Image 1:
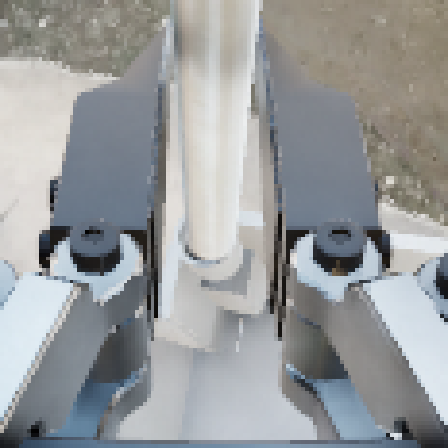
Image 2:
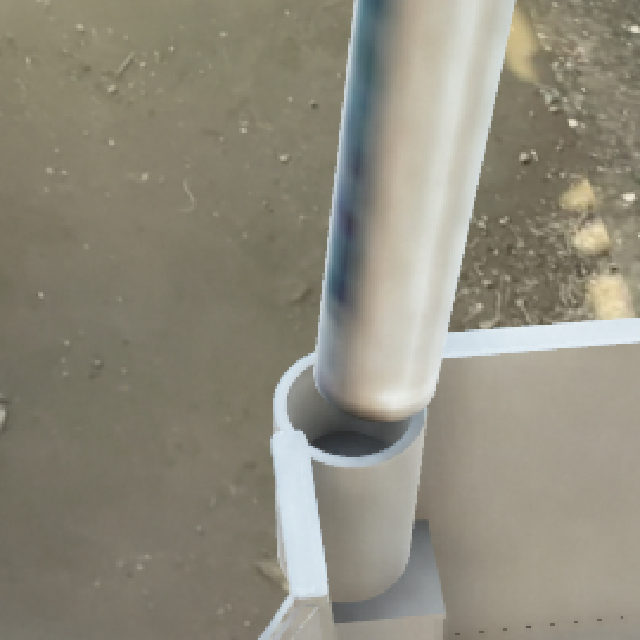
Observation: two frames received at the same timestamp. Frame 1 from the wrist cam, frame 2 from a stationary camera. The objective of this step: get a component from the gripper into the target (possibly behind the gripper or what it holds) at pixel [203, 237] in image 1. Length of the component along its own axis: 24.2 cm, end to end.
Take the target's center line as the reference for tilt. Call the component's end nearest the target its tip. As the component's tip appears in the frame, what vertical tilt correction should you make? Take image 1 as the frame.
Tip tilted up

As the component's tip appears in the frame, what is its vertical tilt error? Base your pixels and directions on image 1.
Tip tilted down

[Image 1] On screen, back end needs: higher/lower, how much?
Lower, 7.7°

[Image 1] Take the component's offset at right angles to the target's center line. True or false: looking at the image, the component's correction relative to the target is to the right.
False

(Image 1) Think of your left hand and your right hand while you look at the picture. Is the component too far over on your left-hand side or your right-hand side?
It's too far over on the right-hand side.

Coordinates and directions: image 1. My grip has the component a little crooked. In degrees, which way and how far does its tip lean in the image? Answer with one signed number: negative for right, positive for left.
7.0°
